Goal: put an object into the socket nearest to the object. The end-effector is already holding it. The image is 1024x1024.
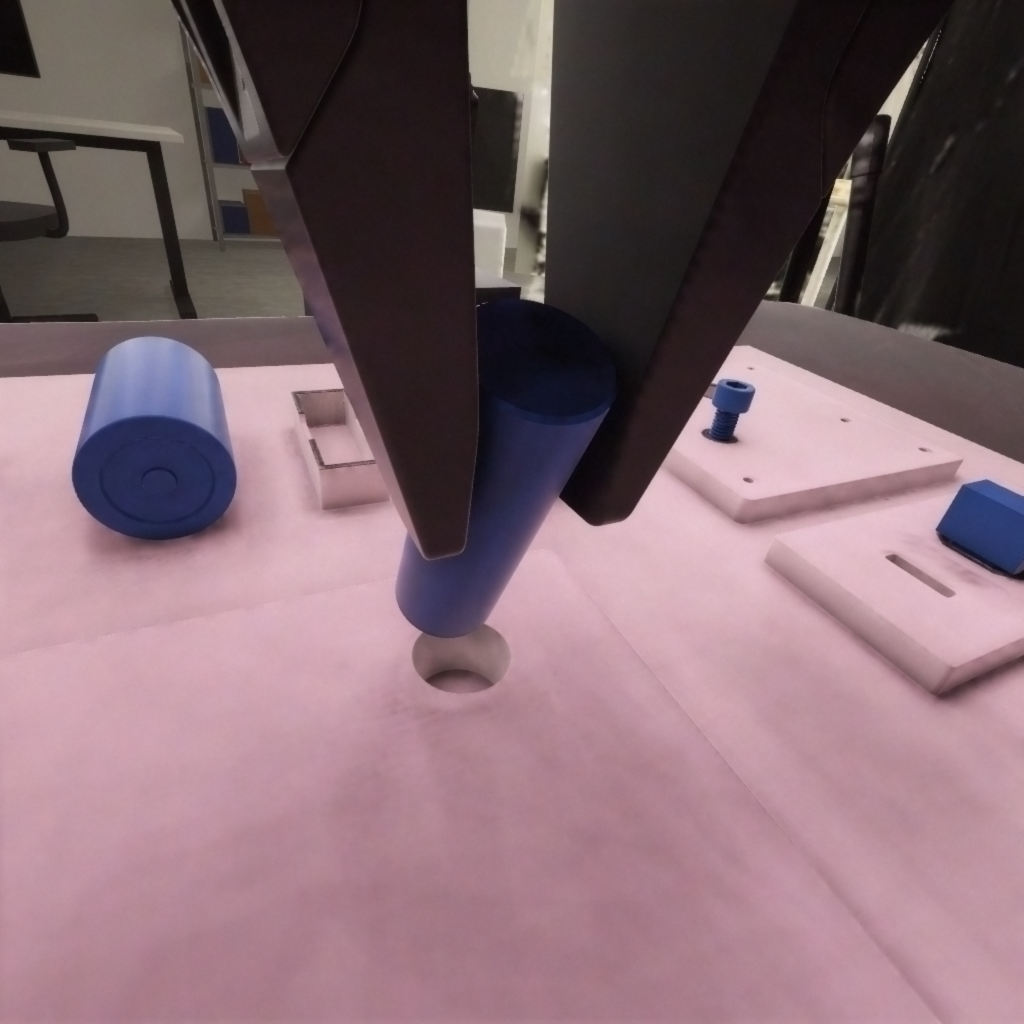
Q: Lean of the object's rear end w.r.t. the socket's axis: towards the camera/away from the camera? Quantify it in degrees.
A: Towards, 23 degrees
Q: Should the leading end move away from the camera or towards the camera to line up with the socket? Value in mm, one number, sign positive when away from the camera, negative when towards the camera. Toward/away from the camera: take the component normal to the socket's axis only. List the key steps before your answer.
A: Leading end at (445, 591), socket at (462, 653)
Gap along the axis ≈ 15.1 mm
Pushed straight in, it lands at (442, 657)
Its miss has a component of 5.1 px towards the camera
Scale that way ≈ 4.3 px/mm
Offset = 5.1 / 4.3 = 1.2 mm
So: 1.2
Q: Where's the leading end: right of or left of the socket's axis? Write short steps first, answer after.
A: Leading end at (445, 591), socket at (462, 653)
Gap along the axis ≈ 15.1 mm
Pushed straight in, it lands at (442, 657)
Its miss has a component of 19.7 px left
Scale that way ≈ 5.74 px/mm
Offset = 19.7 / 5.74 = 3.4 mm
So: Left
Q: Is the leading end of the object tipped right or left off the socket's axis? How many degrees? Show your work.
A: Leading end at (445, 591)
50 mm back along its center line: (538, 354)
If it were straight, that would be at (464, 254)
The difference has a component of 75.1 px right
At about 9.84 px/mm, that's 75.1 / 9.84 = 7.6 mm
Its rear end leans asin(7.6 / 50) = 9° that way, so its leading end points left
So: Left, 9 degrees
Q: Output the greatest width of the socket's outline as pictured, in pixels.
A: 98 px
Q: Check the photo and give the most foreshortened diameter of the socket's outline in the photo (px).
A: 73 px
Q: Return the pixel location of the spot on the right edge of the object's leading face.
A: (494, 597)
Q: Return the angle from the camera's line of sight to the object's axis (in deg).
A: 27 degrees
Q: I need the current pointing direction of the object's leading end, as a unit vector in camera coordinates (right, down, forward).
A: [-0.26, 0.54, 0.80]
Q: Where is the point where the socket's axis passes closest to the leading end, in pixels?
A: (467, 587)
